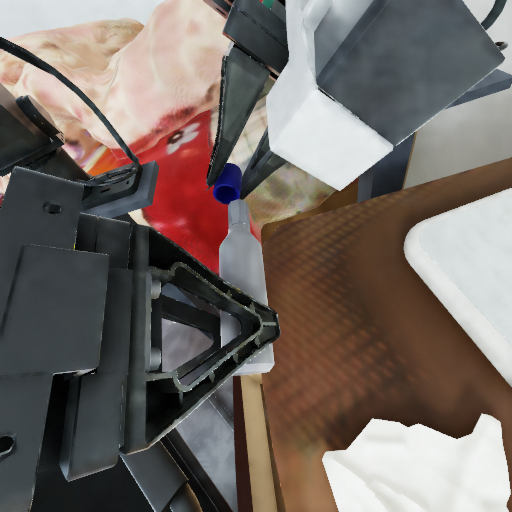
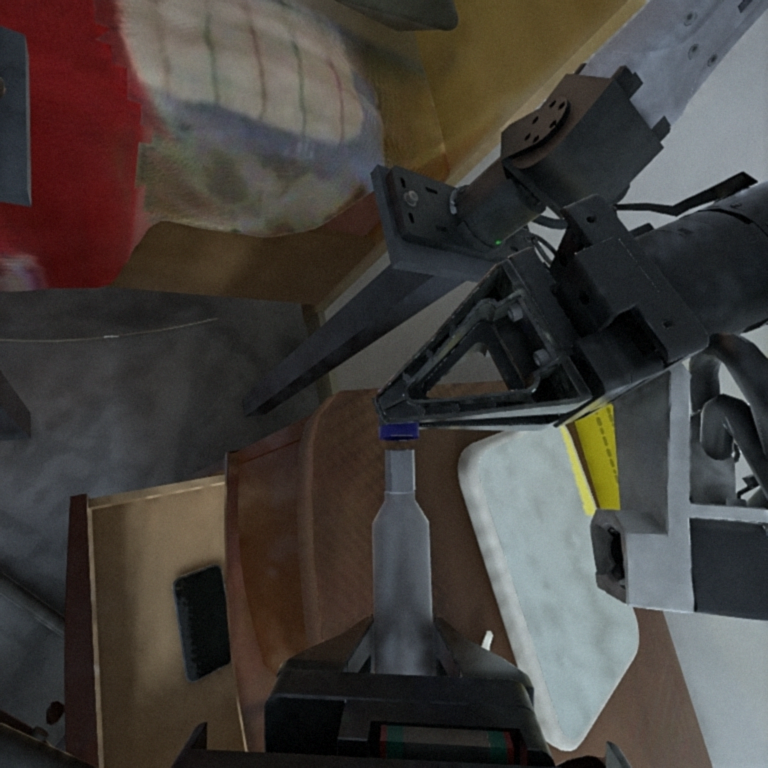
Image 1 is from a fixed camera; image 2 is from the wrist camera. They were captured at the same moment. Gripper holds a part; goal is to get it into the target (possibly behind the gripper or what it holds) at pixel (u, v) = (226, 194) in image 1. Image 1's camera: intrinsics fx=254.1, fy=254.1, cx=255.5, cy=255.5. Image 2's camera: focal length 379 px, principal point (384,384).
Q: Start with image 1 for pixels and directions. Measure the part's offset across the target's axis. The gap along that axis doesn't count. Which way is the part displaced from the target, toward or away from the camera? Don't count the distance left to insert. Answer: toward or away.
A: away
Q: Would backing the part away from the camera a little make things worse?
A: Yes
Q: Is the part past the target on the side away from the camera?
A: Yes
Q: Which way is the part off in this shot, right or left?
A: It's off to the right.
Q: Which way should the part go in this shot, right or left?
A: It should go left.
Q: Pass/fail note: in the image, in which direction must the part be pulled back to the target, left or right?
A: Left
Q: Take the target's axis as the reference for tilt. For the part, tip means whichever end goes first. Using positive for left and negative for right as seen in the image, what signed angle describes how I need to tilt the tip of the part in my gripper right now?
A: -8°
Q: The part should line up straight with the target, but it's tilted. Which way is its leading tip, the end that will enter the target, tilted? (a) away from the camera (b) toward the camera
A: b
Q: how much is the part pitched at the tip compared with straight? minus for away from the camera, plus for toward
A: +4°
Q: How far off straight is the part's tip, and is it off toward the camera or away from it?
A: 4°, toward the camera
